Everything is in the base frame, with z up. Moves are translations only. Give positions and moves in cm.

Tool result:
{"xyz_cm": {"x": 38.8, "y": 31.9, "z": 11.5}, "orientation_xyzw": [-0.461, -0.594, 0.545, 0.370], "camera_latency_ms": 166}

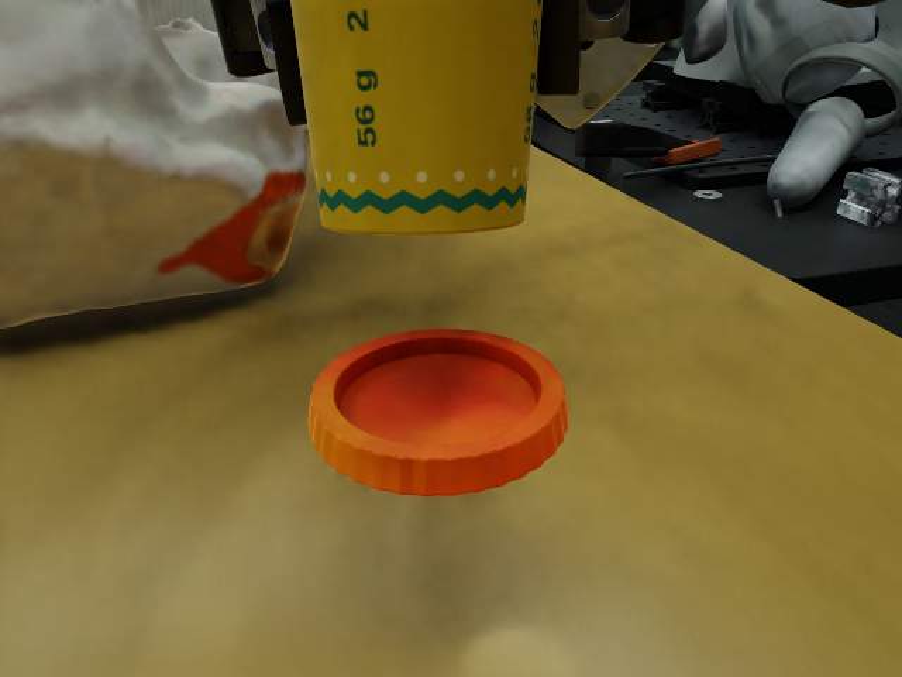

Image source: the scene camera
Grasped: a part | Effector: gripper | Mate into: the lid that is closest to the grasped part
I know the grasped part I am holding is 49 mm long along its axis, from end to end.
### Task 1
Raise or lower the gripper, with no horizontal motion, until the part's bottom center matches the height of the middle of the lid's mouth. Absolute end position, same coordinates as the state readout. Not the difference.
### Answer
{"x": 38.8, "y": 31.9, "z": 8.3}

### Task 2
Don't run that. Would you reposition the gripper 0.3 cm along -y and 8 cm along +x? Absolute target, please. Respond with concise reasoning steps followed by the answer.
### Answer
Now at {"x": 38.8, "y": 31.9, "z": 11.5}
Move by {"x": 8.0, "y": -0.3, "z": 0.0}
x: 38.8 + 8.0 = 46.8
y: 31.9 - 0.3 = 31.6
z: 11.5 + 0.0 = 11.5
=> {"x": 46.8, "y": 31.6, "z": 11.5}
